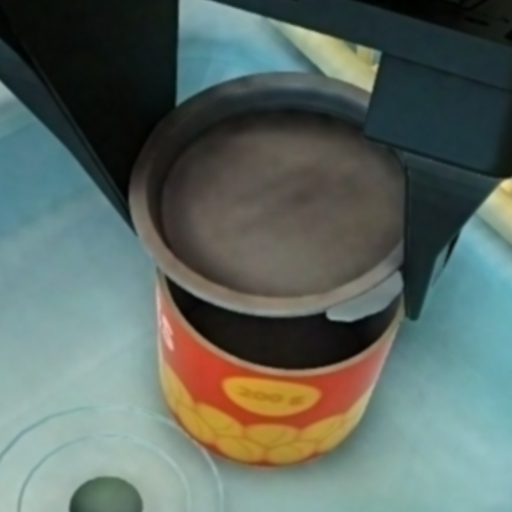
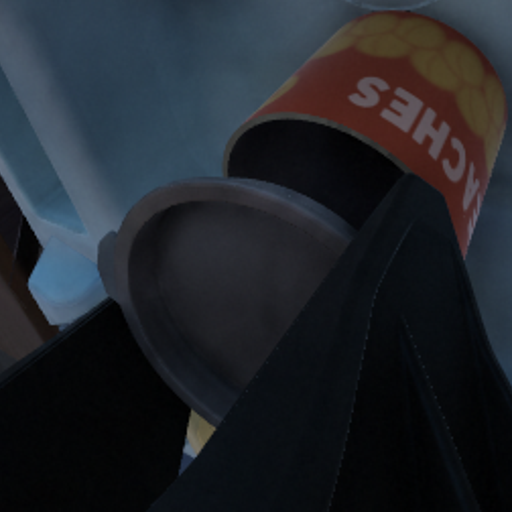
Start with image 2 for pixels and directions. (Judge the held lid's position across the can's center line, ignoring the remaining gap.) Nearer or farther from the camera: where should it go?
farther
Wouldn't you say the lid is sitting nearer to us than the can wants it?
Yes
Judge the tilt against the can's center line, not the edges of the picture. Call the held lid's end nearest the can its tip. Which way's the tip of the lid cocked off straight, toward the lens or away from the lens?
Away
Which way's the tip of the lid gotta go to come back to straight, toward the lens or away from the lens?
Toward
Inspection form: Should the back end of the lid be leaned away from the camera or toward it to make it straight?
The back end should be leaned 12° away from the camera.
